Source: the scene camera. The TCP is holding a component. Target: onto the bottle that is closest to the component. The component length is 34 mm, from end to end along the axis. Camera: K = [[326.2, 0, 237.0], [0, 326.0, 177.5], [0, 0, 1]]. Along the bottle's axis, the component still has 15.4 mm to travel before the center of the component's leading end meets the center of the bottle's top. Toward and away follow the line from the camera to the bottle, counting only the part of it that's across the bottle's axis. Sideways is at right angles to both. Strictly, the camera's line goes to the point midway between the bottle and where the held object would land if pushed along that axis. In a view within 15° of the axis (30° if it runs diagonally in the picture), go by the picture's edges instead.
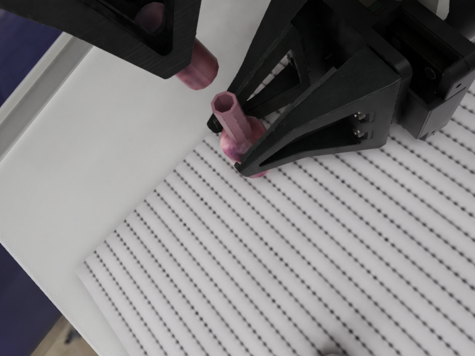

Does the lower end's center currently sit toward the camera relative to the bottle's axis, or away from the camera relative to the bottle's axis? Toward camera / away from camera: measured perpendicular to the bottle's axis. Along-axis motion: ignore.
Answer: away

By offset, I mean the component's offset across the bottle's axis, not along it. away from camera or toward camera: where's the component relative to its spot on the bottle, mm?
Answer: away from camera, 7 mm

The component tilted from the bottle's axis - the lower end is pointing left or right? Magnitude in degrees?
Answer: right, 11°

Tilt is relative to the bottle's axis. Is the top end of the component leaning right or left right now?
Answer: Left

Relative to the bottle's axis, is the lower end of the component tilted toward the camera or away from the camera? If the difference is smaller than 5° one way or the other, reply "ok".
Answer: ok

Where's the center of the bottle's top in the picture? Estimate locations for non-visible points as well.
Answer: (223, 103)

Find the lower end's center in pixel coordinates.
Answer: (202, 72)

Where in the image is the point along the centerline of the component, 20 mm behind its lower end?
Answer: (172, 45)

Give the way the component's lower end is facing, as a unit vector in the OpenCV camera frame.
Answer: [0.42, 0.20, 0.89]

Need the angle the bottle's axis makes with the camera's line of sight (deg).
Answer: 36°

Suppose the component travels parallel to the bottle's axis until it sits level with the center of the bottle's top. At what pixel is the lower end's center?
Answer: (214, 93)
